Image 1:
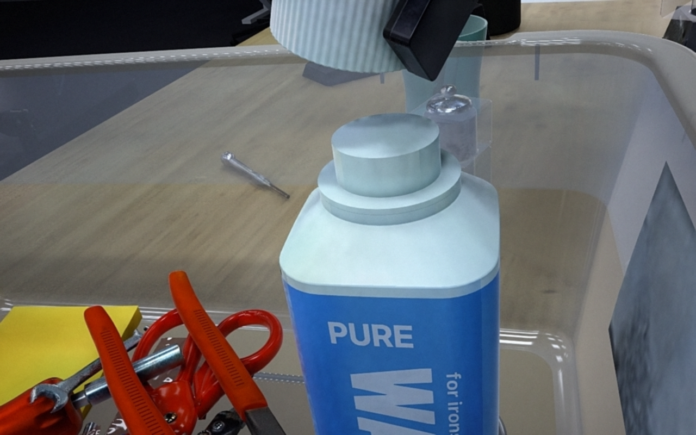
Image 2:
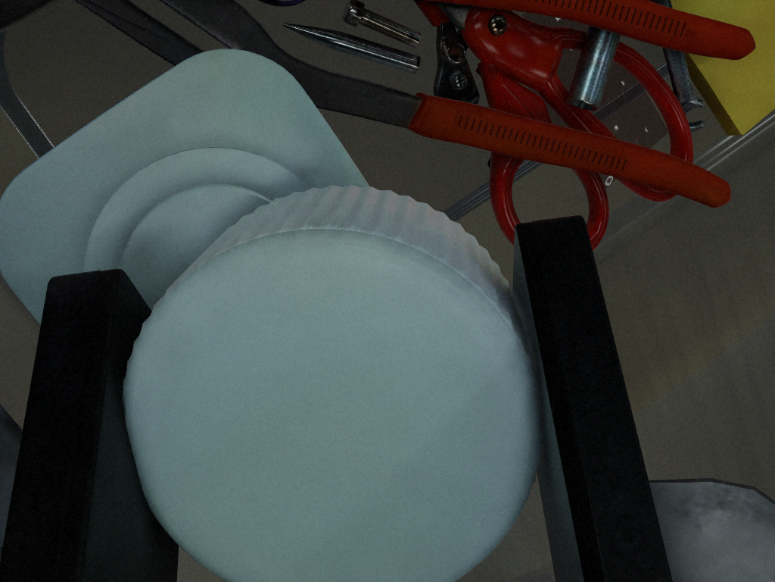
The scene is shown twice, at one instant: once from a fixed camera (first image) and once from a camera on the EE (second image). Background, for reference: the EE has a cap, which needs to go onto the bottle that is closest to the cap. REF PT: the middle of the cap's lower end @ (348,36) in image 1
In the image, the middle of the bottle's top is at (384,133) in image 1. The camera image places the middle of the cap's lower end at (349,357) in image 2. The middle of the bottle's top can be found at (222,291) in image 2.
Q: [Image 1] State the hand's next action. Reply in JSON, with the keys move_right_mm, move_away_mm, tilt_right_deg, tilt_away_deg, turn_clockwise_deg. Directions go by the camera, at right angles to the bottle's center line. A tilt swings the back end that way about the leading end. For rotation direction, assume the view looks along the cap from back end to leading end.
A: {"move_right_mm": 6.5, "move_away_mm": -12.3, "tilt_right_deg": -15, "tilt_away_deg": 9, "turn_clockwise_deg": 0}

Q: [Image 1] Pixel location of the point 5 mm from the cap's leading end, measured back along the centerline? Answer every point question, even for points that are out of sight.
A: (351,17)

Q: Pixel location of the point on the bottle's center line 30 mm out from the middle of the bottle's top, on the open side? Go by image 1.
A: (373,16)

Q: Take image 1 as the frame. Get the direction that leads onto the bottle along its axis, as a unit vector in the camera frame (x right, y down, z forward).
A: [0.12, 0.85, 0.51]

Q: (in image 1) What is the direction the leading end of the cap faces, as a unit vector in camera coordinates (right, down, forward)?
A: [-0.15, 0.77, 0.62]

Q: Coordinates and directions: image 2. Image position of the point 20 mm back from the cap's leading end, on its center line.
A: (328,436)

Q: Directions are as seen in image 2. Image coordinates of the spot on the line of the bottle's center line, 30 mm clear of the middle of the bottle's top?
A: (235,348)

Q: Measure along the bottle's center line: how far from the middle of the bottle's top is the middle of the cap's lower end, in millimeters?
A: 22.7 mm

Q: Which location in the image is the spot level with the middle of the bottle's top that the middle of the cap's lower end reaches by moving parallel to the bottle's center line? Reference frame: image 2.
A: (318,314)

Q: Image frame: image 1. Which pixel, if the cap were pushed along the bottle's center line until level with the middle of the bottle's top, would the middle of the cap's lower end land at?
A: (358,118)
